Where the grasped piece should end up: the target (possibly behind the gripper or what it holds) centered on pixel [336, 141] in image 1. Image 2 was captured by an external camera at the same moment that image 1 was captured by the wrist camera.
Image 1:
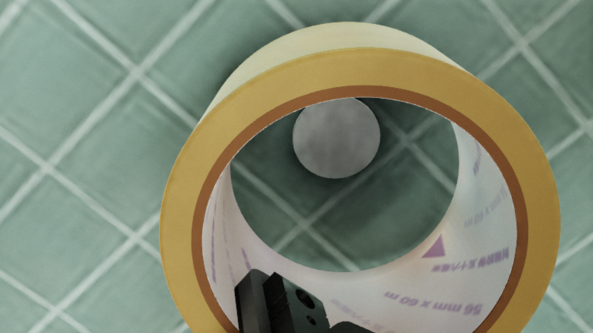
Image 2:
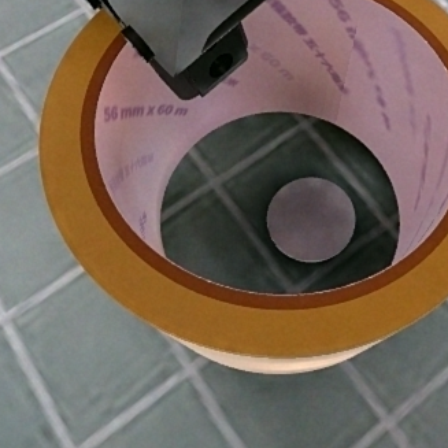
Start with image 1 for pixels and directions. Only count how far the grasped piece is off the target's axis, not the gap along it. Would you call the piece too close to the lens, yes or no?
No
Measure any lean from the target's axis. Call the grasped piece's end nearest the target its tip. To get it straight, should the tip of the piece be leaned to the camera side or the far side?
Lean it 4.6° to the camera side.
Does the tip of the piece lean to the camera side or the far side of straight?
It leans to the far side, by 4.6°.
